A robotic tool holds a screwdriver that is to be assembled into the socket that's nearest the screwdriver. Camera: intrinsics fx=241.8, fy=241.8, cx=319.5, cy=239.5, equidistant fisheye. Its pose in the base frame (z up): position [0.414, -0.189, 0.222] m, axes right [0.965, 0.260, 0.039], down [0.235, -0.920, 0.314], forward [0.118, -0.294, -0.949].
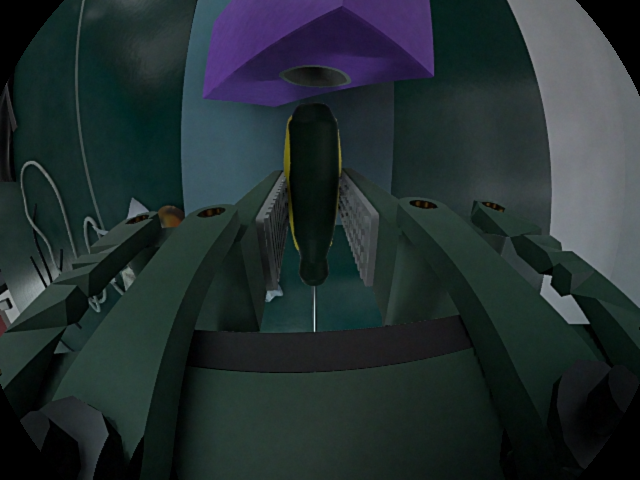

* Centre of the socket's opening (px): (315, 77)
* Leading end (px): (312, 102)
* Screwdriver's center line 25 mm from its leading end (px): (312, 155)
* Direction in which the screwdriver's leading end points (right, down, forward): [0.00, -0.92, -0.40]
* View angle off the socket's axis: 70°
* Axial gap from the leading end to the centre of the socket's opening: 12.5 mm
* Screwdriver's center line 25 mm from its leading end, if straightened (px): (309, 155)
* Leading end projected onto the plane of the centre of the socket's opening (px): (314, 77)
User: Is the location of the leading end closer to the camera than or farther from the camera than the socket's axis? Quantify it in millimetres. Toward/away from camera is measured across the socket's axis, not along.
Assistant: 0.6 mm farther
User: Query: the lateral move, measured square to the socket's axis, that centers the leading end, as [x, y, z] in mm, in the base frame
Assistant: [0.5, 0.1, 0.6]
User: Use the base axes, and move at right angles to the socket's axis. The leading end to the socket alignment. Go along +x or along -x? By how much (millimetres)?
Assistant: 0.5 mm +x
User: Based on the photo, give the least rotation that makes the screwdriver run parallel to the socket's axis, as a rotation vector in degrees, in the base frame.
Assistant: [-5, -1, -3]
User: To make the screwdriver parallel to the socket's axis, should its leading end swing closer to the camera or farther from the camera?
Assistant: Farther
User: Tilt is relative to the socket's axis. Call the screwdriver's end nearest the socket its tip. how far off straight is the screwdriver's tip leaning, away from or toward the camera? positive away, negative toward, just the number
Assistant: -5°
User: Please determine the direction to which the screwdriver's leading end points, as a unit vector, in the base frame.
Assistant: [-0.26, 0.96, 0.09]
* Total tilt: 6°
